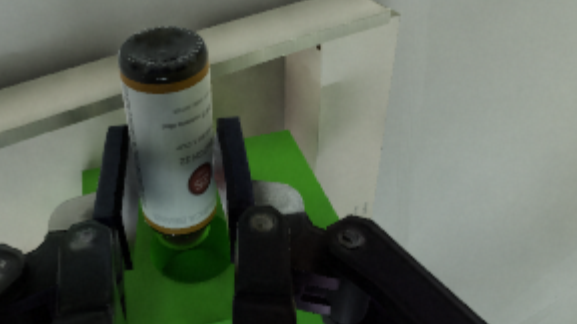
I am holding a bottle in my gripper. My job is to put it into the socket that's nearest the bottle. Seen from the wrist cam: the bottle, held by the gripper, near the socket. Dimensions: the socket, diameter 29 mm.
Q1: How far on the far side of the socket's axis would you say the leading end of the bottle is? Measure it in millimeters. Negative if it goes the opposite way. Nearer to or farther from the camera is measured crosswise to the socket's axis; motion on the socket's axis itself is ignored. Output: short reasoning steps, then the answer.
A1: Leading end at (182, 227), socket at (193, 244)
Gap along the axis ≈ 4.3 mm
Pushed straight in, it lands at (183, 235)
Its miss has a component of 10.7 px to the far side
Scale that way ≈ 2.41 px/mm
Offset = 10.7 / 2.41 = 4.4 mm
So: 4.4
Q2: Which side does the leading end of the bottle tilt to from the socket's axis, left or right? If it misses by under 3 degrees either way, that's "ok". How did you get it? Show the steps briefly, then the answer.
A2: Leading end at (182, 227)
50 mm back along its center line: (168, 107)
If it were straight, that would be at (165, 107)
The difference has a component of 3.7 px right
At about 3.57 px/mm, that's 3.7 / 3.57 = 1.0 mm
Its rear end leans asin(1.0 / 50) = 1° that way, so its leading end points left
So: ok
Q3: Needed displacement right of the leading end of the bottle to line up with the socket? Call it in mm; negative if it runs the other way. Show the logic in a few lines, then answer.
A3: Leading end at (182, 227), socket at (193, 244)
Gap along the axis ≈ 4.3 mm
Pushed straight in, it lands at (183, 235)
Its miss has a component of 8.2 px left
Scale that way ≈ 3.0 px/mm
Offset = 8.2 / 3.0 = 2.7 mm
So: 2.7
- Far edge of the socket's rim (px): (188, 211)
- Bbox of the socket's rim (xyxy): [149, 211, 237, 283]
